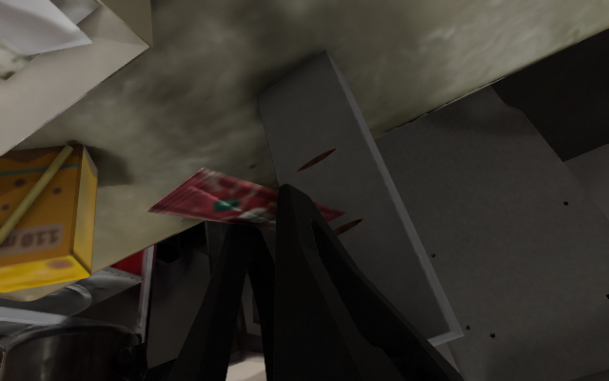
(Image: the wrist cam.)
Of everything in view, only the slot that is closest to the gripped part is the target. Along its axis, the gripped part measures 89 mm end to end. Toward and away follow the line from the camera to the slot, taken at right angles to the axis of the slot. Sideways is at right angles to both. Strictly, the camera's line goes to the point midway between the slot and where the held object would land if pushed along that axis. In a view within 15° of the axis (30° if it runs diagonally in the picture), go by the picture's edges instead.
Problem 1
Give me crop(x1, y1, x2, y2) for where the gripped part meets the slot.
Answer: crop(170, 70, 400, 300)
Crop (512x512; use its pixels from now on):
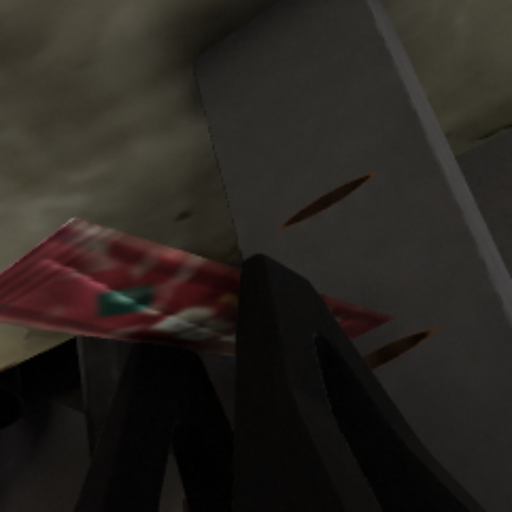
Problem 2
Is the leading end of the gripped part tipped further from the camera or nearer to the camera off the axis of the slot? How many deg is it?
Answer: Further, 6.4 deg
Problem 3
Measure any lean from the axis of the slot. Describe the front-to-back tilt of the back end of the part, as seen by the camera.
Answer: Leaning toward the camera
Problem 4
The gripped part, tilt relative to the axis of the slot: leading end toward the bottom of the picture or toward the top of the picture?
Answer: Up
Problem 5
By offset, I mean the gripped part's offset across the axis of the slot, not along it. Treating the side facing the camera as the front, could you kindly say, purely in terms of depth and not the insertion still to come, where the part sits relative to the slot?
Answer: Behind it
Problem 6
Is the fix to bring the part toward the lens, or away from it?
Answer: Toward the lens, 3 mm.
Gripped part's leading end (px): (346, 342)
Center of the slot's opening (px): (379, 357)
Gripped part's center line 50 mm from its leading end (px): (199, 310)
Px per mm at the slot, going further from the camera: 4.0
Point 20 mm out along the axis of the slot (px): (335, 329)
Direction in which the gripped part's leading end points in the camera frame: [0.51, 0.18, 0.84]
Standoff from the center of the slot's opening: 10 mm
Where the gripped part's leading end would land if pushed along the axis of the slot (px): (368, 355)
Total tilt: 11.4 deg
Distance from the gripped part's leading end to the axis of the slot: 3 mm
